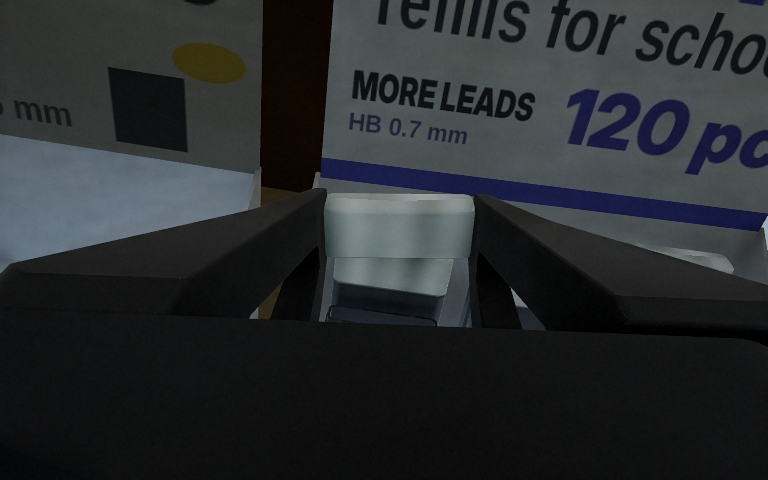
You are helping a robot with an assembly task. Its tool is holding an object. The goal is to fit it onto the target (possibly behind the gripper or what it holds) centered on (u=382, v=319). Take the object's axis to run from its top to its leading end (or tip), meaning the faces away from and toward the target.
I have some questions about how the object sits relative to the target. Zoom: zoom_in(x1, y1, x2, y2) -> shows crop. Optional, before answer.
zoom_in(150, 110, 520, 480)
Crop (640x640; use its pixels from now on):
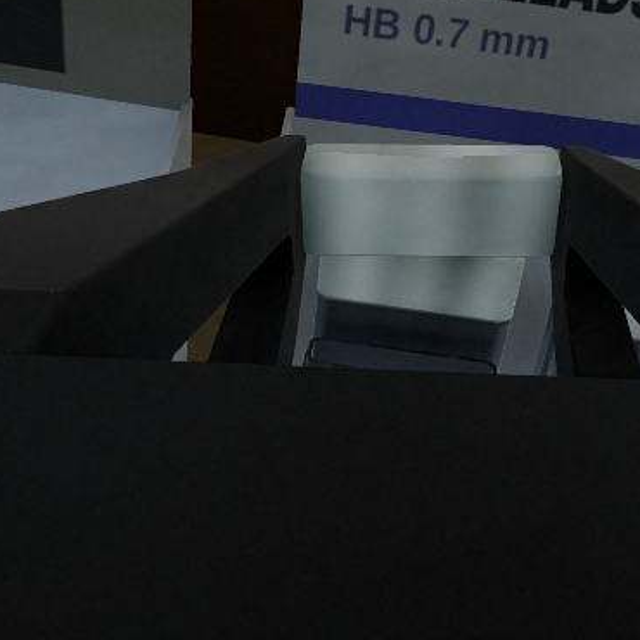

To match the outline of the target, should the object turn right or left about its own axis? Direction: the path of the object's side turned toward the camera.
Left

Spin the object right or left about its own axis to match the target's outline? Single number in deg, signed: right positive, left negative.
-4

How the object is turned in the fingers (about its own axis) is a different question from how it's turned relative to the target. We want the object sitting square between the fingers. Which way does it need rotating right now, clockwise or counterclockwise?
It needs rotating clockwise, by 2°.

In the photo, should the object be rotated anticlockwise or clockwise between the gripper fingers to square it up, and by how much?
It should be rotated 2° clockwise between the fingers.

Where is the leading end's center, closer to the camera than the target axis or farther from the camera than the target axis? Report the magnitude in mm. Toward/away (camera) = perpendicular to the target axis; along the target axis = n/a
15.4 mm closer

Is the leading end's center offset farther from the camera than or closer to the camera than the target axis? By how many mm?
15.4 mm closer

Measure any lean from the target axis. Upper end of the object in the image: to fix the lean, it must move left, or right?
right

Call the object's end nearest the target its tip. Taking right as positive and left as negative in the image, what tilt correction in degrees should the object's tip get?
-7°
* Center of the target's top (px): [402, 361]
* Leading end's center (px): [428, 239]
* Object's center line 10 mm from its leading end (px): [430, 171]
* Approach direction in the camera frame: [-0.13, 0.82, 0.55]
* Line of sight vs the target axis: 49°
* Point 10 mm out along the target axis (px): [411, 313]
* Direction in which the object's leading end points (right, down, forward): [-0.01, 0.84, 0.54]
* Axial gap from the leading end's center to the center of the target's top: 34.4 mm
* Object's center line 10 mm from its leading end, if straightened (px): [440, 173]
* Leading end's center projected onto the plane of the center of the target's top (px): [394, 431]
